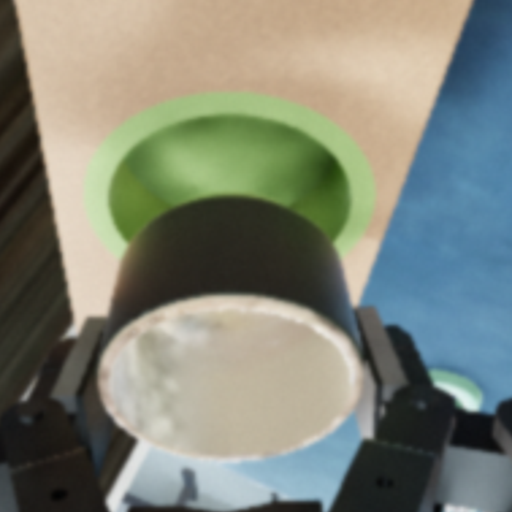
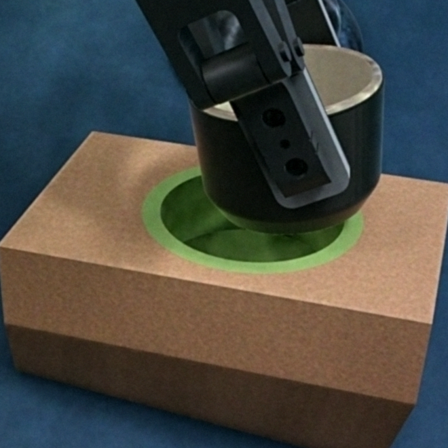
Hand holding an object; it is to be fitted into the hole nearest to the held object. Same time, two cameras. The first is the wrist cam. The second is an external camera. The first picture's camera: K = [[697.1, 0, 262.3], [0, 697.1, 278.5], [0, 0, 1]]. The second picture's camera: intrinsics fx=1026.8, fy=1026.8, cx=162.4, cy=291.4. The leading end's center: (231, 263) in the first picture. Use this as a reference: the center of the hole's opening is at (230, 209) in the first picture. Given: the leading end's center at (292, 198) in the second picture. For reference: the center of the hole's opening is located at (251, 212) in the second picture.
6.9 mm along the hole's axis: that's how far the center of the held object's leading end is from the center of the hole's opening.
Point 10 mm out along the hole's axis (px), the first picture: (230, 239)
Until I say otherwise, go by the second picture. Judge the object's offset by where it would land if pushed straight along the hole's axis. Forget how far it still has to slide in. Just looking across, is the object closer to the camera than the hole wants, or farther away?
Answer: closer
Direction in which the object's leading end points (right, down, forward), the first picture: [-0.03, -0.70, 0.71]
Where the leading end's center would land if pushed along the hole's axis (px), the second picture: (290, 217)
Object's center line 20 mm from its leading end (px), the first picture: (231, 319)
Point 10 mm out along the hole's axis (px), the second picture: (253, 186)
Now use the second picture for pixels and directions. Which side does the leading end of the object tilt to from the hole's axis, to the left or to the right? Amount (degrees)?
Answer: 8° right
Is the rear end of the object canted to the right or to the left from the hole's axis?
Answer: Left
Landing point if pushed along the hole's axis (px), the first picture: (231, 242)
